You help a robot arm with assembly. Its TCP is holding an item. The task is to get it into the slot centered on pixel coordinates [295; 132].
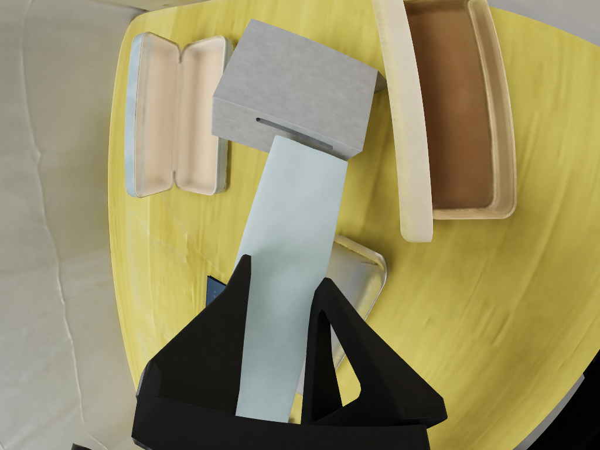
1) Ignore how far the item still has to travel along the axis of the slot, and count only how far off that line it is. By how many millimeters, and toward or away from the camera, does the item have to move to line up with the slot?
2 mm toward the camera.
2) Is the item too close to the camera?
No.
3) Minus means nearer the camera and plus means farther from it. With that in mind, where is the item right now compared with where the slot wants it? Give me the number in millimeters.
+2 mm
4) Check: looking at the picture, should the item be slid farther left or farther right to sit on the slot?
Farther left
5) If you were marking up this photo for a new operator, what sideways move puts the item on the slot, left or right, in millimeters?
Left, 11 mm
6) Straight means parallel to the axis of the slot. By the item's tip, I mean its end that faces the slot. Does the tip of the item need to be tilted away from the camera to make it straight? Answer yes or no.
no
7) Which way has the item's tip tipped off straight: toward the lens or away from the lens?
Away from the lens, by 5.6°.
